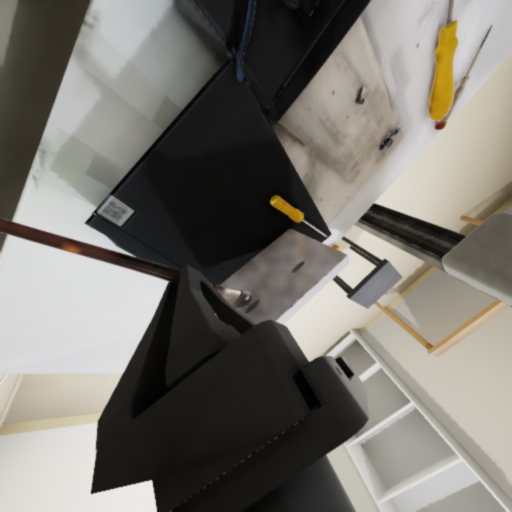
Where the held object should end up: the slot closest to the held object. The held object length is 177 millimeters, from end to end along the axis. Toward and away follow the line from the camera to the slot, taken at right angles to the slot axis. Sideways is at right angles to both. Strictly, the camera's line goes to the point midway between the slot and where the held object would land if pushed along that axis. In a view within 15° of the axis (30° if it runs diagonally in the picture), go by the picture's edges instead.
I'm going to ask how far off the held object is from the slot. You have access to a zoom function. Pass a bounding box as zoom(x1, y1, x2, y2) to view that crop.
zoom(200, 230, 300, 330)
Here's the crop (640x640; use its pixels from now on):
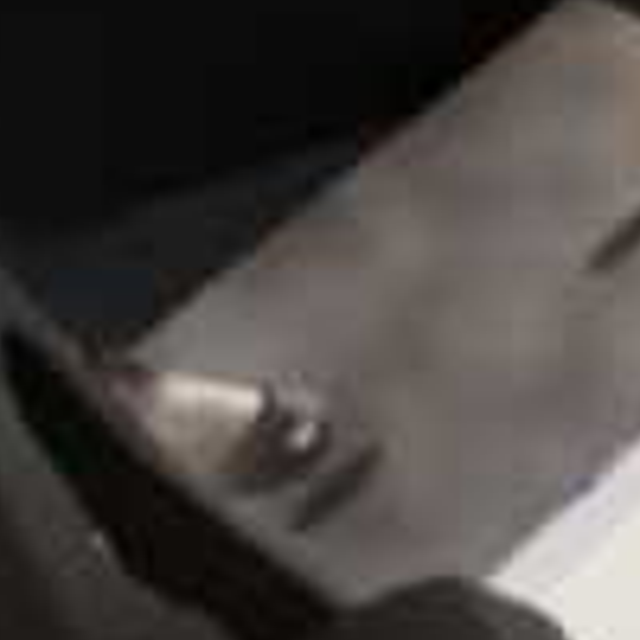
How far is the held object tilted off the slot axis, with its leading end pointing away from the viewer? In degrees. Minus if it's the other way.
15
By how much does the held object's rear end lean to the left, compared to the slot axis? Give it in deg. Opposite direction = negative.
15
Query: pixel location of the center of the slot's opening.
[337, 489]
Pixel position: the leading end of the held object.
[320, 463]
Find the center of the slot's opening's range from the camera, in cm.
21.5 cm
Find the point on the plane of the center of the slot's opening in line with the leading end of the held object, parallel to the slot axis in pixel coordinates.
[345, 494]
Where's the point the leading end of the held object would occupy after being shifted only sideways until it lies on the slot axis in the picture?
[312, 459]
